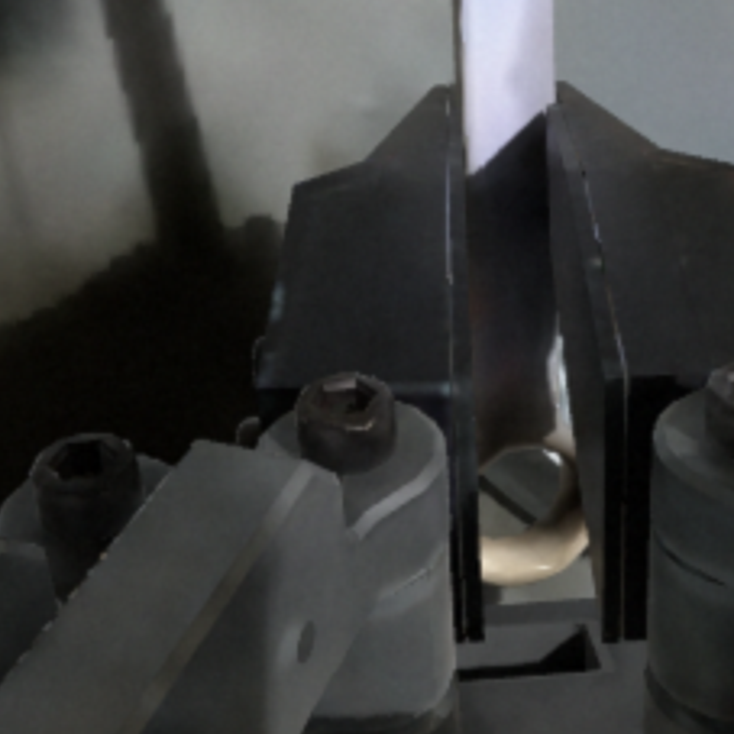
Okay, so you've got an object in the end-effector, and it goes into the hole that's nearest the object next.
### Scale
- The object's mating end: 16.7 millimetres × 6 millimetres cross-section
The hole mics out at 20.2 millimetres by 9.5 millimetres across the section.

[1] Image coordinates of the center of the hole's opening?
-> (491, 652)
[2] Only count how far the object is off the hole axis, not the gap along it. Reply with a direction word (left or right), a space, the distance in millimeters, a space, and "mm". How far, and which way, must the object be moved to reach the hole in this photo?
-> left 2.5 mm
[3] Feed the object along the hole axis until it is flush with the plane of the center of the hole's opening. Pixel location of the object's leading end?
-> (517, 652)
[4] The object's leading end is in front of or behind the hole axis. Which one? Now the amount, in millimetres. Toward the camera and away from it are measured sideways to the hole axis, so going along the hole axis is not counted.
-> 0.0 mm
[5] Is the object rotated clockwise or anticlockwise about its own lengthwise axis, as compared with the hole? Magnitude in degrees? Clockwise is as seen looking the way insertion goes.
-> anticlockwise, 11 degrees
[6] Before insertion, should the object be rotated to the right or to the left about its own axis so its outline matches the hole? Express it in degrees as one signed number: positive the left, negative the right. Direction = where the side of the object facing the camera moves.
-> 11
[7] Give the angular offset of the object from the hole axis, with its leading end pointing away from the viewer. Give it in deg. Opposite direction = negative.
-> 1
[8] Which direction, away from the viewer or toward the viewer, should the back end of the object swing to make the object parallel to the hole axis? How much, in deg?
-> away, 1 degree
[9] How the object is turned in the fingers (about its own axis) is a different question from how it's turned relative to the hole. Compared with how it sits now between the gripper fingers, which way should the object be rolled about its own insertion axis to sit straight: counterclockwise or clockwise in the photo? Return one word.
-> clockwise
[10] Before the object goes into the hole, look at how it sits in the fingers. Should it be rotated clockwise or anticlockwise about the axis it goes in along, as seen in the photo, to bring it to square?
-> It should be rotated clockwise.
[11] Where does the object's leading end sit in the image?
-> (514, 572)
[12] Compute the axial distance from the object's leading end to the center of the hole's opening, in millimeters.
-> 8.7 mm
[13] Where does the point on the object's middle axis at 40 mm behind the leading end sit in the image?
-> (504, 166)
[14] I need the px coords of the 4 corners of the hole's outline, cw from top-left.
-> (385, 635), (584, 620), (603, 671), (391, 687)
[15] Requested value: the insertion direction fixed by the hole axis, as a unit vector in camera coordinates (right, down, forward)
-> [0.05, 0.96, 0.26]
